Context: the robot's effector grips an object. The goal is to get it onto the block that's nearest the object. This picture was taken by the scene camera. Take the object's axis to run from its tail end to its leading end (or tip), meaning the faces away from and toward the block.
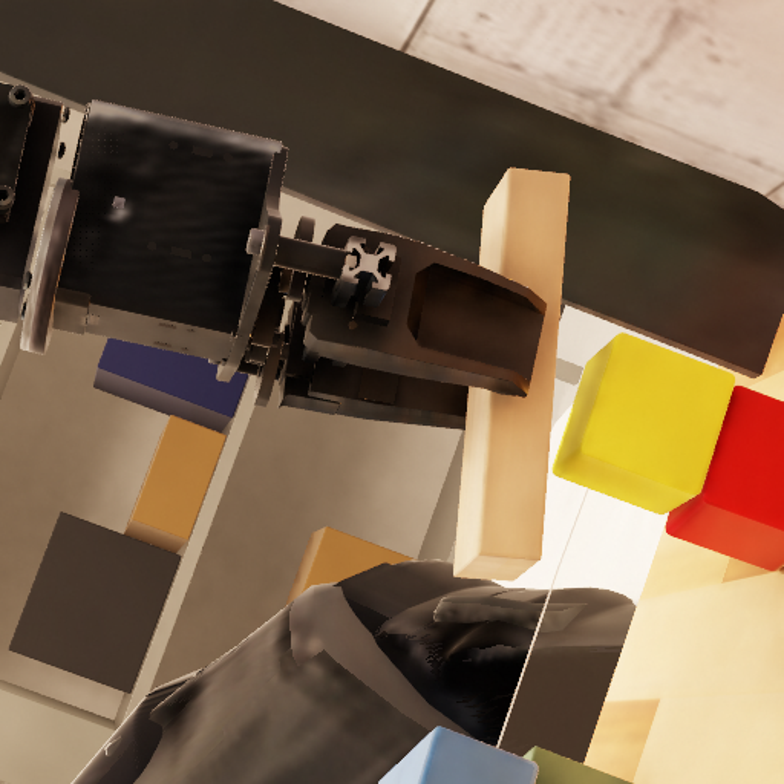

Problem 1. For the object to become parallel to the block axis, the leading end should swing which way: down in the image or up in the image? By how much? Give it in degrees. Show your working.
Leading end at (542, 378)
10 mm back along its center line: (499, 373)
If it were straight, that would be at (502, 363)
The difference has a component of 10.0 px down in the image
At about 4.38 px/mm, that's 10.0 / 4.38 = 2.3 mm
Its tail end leans asin(2.3 / 10) = 13° that way, so its leading end points up in the image
Final answer: 13 deg down
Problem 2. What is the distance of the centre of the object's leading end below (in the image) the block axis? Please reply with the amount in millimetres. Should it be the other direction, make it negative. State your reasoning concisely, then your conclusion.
Leading end at (542, 378), block at (583, 403)
Gap along the axis ≈ 10.9 mm
Pushed straight on, it lands at (586, 395)
Its miss has a component of 8.6 px up in the image
Scale that way ≈ 4.37 px/mm
Offset = 8.6 / 4.37 = 2.0 mm
Final answer: -2.0
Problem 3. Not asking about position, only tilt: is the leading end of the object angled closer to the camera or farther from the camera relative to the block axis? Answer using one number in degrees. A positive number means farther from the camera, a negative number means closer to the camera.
3
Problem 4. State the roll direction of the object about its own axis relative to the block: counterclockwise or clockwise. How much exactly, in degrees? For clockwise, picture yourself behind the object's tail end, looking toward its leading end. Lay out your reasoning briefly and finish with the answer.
Across its leading end, its midline runs from (528, 571) to (556, 193)
Matched to the block, that would run from (527, 572) to (557, 192)
So it's rolled about 1° counterclockwise
Final answer: 1 deg counterclockwise
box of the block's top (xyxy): [547, 328, 619, 476]
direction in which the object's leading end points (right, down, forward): [0.98, 0.13, 0.14]
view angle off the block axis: 81 deg
